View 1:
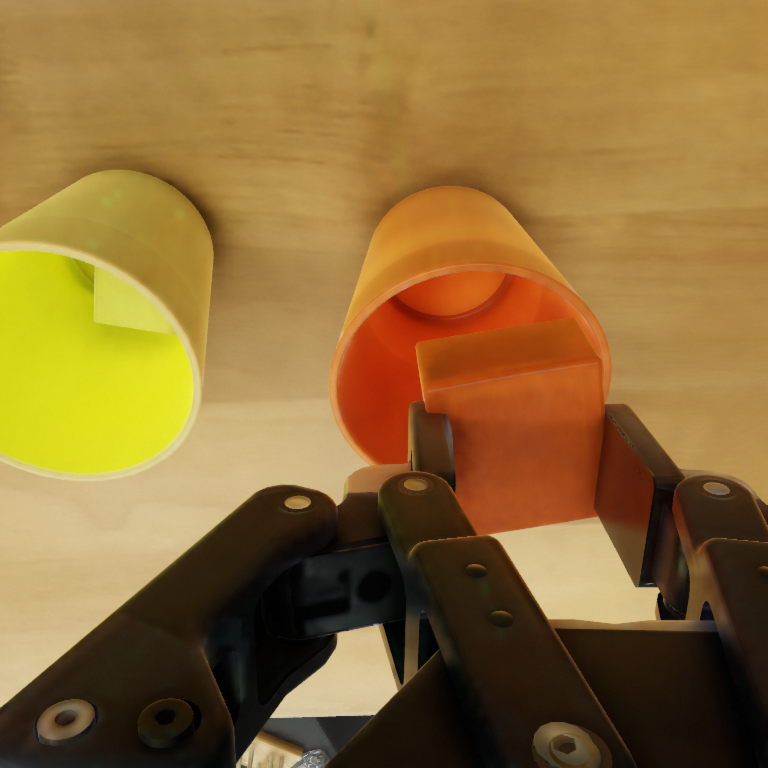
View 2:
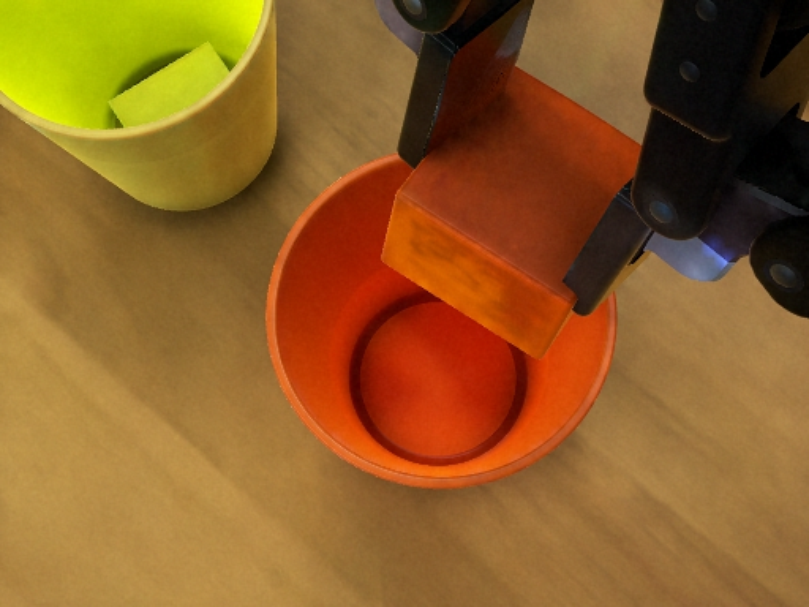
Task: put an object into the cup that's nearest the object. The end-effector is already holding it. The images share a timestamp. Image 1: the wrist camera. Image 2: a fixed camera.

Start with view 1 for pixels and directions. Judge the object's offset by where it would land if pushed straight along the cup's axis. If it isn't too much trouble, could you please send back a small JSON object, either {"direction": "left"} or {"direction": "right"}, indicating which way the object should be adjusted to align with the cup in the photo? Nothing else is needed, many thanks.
{"direction": "left"}
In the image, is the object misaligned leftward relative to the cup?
No
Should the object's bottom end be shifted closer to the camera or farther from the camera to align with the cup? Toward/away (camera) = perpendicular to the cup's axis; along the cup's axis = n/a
farther
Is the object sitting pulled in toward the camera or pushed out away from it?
Pulled in toward the camera, 12.6 mm.
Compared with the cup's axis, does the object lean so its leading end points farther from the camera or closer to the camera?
farther
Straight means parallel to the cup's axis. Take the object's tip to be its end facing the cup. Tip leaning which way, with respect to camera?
Away from the camera.
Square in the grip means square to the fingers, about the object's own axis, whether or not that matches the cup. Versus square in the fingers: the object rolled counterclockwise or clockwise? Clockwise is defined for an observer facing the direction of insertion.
counterclockwise
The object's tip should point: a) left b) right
b
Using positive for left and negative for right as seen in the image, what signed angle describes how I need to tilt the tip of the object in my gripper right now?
-2°
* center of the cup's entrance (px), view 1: (469, 390)
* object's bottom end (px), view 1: (502, 400)
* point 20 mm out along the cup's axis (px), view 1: (477, 435)
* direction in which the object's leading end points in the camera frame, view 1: [0.00, -0.38, 0.93]
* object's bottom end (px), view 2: (506, 246)
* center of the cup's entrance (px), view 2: (441, 311)
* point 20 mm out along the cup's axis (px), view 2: (442, 286)
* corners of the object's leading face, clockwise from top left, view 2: (474, 135), (628, 230), (540, 366), (378, 261)
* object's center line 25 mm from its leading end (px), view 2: (534, 182)
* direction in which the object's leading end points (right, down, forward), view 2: [-0.12, 0.41, 0.91]
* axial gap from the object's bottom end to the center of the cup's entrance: 24.1 mm
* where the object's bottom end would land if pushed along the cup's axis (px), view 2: (499, 279)
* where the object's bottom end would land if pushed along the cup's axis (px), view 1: (490, 346)
